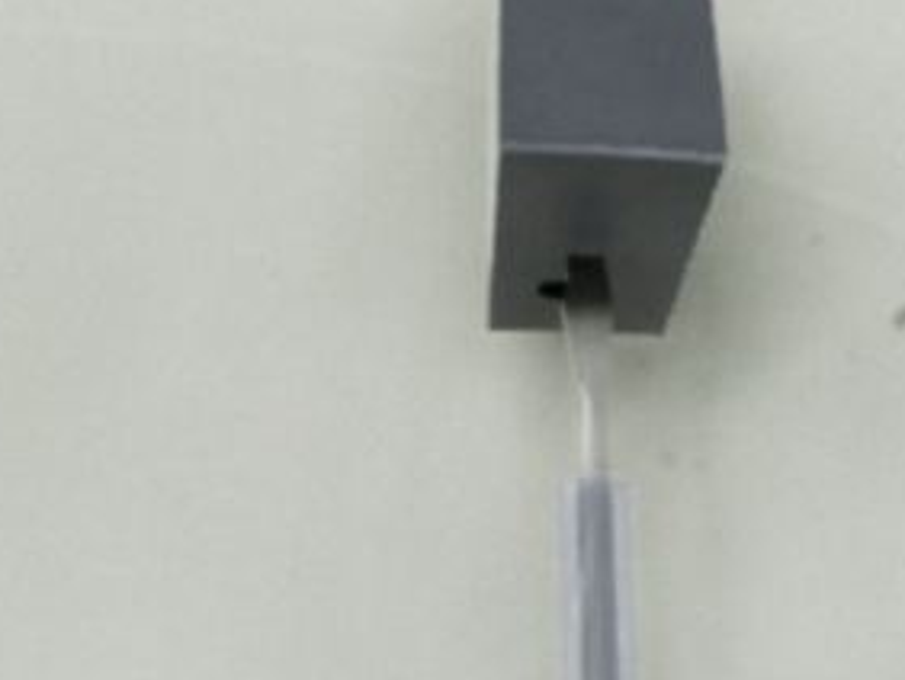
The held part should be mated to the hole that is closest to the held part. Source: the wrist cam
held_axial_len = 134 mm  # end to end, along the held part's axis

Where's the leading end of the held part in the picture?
(585, 257)
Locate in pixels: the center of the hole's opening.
(566, 290)
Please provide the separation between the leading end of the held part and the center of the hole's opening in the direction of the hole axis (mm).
0.7 mm
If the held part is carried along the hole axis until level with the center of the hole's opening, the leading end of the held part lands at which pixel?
(585, 251)
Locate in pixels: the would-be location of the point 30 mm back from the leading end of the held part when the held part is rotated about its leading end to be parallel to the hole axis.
(593, 559)
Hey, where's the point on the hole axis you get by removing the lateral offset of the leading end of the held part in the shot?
(566, 296)
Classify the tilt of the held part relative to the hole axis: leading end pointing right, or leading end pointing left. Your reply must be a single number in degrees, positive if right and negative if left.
0
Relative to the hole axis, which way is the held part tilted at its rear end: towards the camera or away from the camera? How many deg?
away, 2°
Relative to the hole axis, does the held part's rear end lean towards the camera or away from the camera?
away
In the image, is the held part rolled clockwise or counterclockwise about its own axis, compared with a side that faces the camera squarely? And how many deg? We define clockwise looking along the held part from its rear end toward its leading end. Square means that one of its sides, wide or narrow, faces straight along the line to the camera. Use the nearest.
Can't tell exactly from this view: probably between 19° clockwise and 12° counterclockwise. I'd look again from closer, or from another side.
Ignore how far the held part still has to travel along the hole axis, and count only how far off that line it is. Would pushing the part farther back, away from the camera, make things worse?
No
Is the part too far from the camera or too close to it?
Too close to the camera, by 6.9 mm.
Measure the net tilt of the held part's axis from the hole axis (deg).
2°
